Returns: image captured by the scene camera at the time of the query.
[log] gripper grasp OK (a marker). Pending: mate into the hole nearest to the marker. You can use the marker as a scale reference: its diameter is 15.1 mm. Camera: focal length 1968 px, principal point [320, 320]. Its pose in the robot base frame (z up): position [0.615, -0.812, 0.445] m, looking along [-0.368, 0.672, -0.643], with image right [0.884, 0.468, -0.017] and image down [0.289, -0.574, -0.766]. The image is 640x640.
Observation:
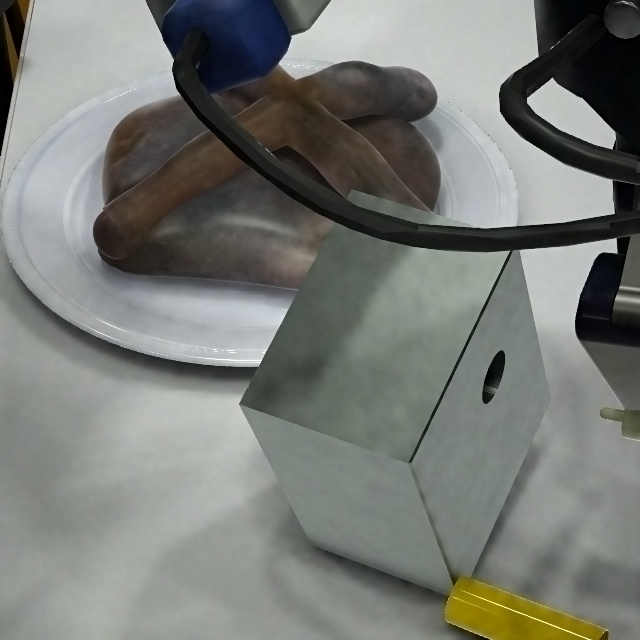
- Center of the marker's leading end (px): [599, 412]
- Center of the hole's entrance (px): [493, 377]
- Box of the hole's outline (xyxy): [482, 350, 505, 403]
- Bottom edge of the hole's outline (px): [485, 403]
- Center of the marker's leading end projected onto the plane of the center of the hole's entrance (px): [494, 377]
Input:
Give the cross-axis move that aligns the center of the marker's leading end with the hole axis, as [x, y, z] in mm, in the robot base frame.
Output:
[0.0, -0.6, 0.6]
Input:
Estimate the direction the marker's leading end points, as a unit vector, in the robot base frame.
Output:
[-0.99, -0.08, -0.10]
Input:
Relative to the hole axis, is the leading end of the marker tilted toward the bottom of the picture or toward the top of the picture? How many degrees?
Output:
7° down
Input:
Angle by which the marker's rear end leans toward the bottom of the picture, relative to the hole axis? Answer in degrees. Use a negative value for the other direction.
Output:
-7
